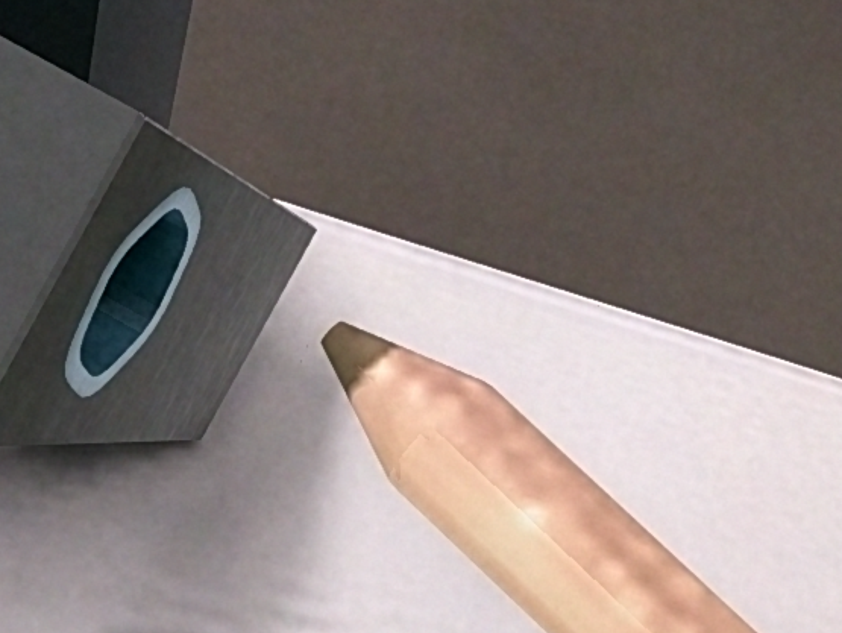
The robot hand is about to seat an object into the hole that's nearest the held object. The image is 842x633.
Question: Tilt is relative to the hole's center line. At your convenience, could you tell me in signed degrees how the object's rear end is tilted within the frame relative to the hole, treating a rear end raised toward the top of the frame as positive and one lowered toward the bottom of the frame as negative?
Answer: -13.9°
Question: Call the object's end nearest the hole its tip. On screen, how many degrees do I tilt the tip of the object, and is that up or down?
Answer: 13.9°, down
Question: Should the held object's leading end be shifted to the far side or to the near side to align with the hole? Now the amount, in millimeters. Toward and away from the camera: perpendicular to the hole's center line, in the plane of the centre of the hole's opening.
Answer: far side, 10.2 mm
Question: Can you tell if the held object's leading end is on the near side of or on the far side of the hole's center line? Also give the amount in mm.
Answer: near side, 10.2 mm
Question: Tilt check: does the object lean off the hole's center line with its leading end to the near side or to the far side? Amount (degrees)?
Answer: far side, 2.8 degrees
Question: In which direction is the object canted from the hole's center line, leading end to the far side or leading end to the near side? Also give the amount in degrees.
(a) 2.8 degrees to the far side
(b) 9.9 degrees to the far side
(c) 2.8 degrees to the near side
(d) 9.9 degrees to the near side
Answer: a
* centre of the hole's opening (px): (135,293)
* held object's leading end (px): (331,332)
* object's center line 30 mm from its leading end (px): (594,579)
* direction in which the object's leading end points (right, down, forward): [-0.73, -0.67, 0.14]
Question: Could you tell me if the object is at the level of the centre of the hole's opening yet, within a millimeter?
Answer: no
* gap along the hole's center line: 19.4 mm
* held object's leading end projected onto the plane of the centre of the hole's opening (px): (134,222)
